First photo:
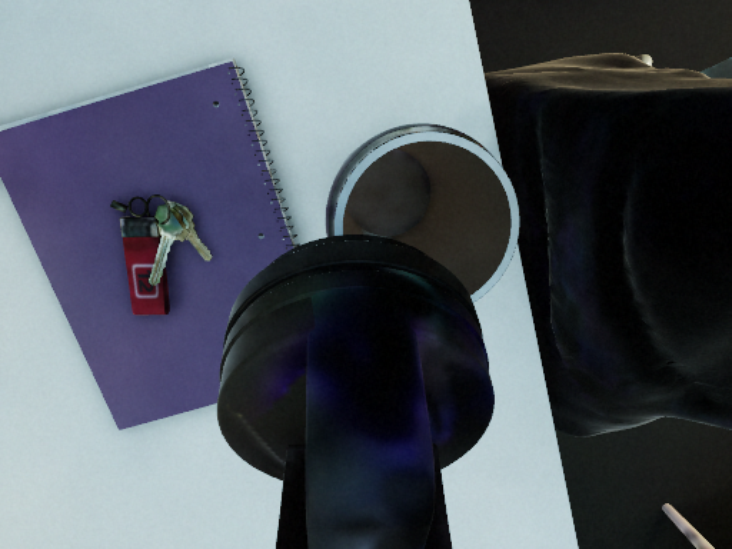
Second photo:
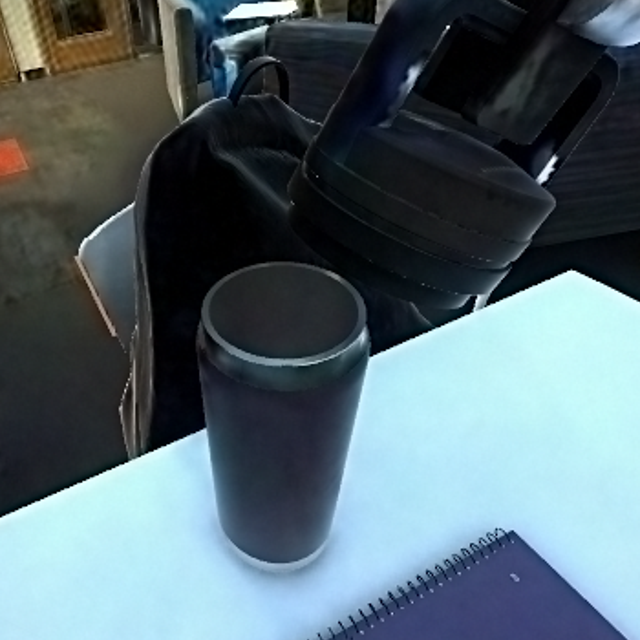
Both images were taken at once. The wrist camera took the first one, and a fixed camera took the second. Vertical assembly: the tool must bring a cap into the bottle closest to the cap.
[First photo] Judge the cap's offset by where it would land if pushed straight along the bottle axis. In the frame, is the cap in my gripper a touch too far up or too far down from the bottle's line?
down
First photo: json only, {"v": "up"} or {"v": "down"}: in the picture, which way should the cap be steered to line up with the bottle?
{"v": "up"}
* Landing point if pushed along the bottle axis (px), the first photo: [351, 284]
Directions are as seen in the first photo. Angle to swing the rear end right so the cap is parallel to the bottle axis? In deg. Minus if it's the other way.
-1
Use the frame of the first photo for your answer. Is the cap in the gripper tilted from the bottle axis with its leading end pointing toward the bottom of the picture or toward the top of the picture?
Up
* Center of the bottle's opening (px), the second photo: [281, 307]
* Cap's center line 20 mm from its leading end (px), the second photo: [406, 199]
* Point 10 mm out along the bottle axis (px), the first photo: [431, 232]
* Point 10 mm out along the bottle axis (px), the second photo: [282, 290]
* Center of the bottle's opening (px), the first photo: [427, 228]
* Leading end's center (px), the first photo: [353, 322]
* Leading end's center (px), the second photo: [374, 249]
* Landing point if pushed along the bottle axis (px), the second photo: [356, 342]
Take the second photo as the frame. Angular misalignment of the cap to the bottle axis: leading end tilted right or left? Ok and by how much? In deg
22° left
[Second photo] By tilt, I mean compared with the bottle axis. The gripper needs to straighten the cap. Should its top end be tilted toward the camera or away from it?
toward
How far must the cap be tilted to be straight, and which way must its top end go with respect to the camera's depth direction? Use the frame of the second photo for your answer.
12 degrees, top end toward the camera
